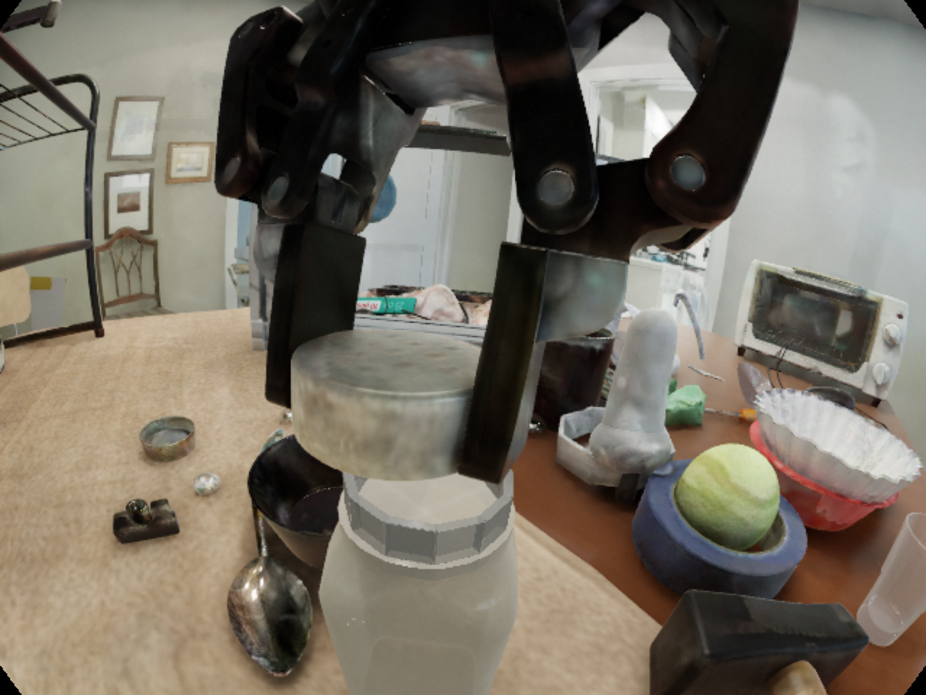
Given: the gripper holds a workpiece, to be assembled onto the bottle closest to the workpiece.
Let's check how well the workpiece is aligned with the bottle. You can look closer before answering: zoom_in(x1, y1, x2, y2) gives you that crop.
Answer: zoom_in(180, 305, 570, 695)
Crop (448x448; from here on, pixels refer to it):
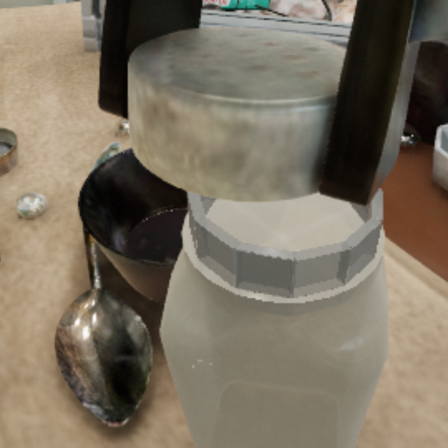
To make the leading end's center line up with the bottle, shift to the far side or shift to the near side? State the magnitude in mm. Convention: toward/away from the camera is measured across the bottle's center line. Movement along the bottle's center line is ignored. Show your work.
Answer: Leading end at [246, 139], bottle at [286, 191]
Gap along the axis ≈ 7.9 mm
Pushed straight on, it lands at [245, 176]
Its miss has a component of 12.4 px to the far side
Scale that way ≈ 3.08 px/mm
Offset = 12.4 / 3.08 = 4.0 mm
=> 4.0 mm to the near side
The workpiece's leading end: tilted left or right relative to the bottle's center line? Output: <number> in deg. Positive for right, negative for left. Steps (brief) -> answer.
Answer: Leading end at [246, 139]
10 mm back along its center line: [249, 87]
If it were straight, that would be at [247, 87]
The difference has a component of 1.8 px right
At about 5.88 px/mm, that's 1.8 / 5.88 = 0.3 mm
Its tail end leans asin(0.3 / 10) = 2° that way, so its leading end points left
=> -2
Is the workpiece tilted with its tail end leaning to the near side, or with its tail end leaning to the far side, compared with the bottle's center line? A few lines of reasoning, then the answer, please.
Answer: If it were straight, the workpiece would be seen about 61° from end-on
It's seen about 63° from end-on
Its tail end leans 63 - 61 = 2° to the far side, so its leading end points to the near side
=> far side
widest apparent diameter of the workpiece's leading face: 231 px
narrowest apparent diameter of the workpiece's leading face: 108 px
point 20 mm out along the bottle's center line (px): [293, 87]
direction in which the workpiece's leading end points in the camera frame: [-0.12, 0.96, 0.25]
